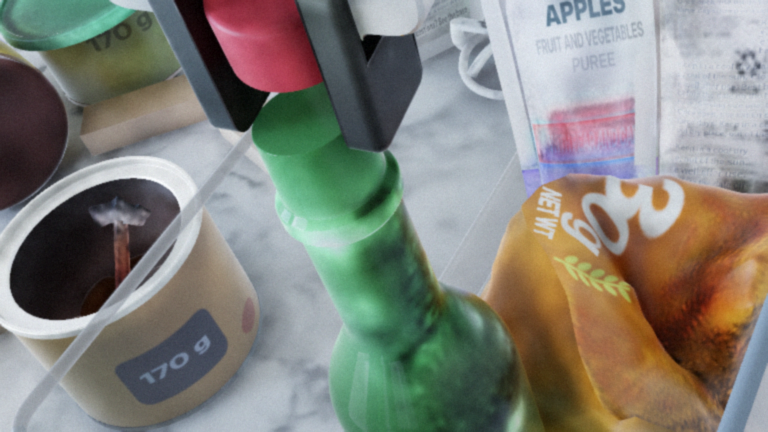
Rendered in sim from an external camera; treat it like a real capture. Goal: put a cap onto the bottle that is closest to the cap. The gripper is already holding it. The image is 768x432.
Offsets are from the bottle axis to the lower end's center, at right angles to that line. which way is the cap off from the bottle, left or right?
right

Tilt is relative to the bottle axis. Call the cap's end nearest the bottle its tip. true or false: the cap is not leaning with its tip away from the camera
false

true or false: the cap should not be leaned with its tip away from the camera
true

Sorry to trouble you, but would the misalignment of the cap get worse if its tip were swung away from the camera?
Yes
